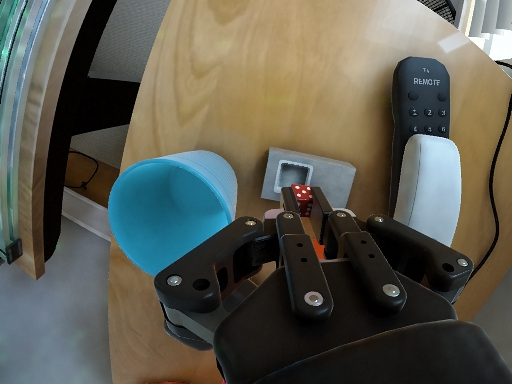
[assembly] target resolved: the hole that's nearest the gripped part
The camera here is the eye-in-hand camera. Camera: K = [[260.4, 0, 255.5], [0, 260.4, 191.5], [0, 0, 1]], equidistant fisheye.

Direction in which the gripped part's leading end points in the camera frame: [0.00, -0.64, 0.77]
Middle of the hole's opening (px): (293, 179)

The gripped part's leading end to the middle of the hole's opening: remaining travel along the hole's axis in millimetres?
Unclear at this size: about 15 to 35 mm. A closer look would help.
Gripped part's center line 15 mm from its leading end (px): (302, 208)

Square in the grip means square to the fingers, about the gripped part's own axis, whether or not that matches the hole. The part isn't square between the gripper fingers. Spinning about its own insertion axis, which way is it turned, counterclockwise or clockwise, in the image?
clockwise

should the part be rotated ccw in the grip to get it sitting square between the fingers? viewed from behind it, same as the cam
yes

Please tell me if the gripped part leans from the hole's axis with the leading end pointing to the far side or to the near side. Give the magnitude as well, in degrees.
Near side, 21°

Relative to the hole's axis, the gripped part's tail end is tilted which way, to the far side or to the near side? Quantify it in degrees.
Far side, 21°
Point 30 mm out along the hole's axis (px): (295, 192)

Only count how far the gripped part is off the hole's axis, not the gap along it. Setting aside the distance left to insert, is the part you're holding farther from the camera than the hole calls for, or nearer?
Farther
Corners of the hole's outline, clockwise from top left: (281, 162), (310, 167), (304, 195), (276, 190)
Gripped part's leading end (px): (299, 193)

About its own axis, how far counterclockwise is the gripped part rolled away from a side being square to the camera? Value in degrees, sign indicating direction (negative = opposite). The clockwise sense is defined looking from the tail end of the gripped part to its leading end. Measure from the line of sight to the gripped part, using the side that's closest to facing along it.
-22
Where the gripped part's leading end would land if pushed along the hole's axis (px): (297, 185)
